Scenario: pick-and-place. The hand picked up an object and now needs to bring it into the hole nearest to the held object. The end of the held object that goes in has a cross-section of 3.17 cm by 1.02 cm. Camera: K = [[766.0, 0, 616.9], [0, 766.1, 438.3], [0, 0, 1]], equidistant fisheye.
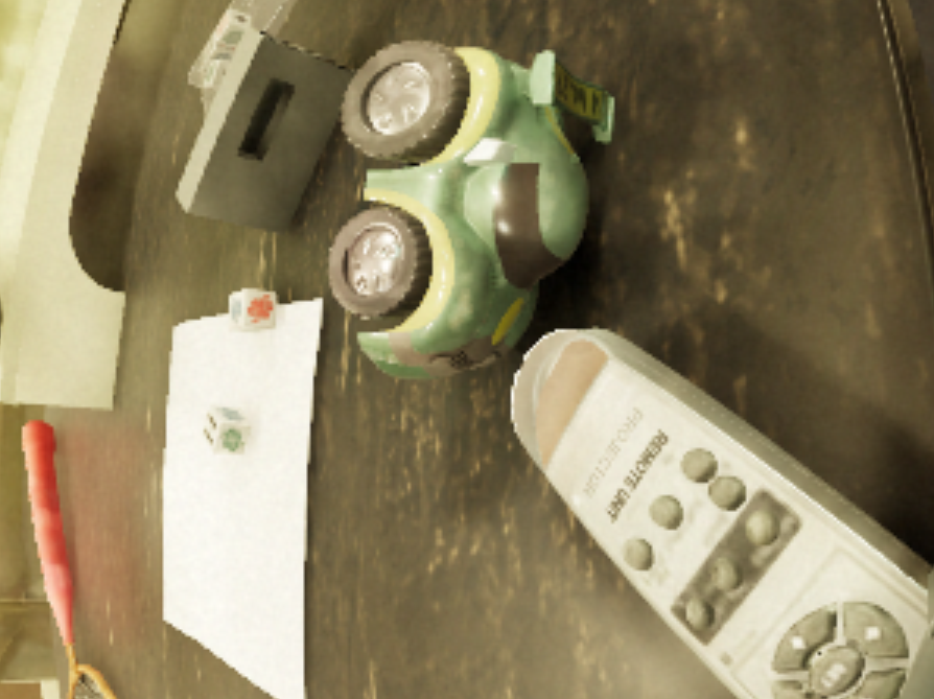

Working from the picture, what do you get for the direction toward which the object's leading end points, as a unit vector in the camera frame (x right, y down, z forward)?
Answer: [-0.70, -0.61, 0.37]
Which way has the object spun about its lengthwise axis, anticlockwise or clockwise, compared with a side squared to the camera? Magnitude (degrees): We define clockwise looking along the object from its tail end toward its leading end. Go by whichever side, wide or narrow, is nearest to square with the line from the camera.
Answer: 30° anticlockwise
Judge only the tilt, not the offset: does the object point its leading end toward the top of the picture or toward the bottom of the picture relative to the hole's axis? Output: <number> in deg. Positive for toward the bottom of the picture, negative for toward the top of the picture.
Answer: -7
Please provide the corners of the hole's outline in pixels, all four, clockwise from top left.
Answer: [270, 76], [297, 86], [262, 163], [235, 155]
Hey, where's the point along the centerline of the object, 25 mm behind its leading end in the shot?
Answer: [610, 431]
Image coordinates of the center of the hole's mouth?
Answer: [266, 120]
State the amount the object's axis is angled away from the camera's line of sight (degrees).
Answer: 60
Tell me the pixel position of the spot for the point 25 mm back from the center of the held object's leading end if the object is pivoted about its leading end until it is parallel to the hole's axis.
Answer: [604, 427]
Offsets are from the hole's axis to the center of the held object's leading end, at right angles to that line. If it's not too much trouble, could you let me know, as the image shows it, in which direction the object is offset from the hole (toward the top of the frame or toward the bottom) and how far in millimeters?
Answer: Toward the bottom of the frame, 3.4 mm
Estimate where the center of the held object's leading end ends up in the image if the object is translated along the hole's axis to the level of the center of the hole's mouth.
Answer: [271, 126]
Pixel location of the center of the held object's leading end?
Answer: [534, 364]
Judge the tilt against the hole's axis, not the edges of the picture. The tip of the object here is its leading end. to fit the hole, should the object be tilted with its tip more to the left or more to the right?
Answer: right
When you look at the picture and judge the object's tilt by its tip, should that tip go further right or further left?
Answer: The tip should go further right.
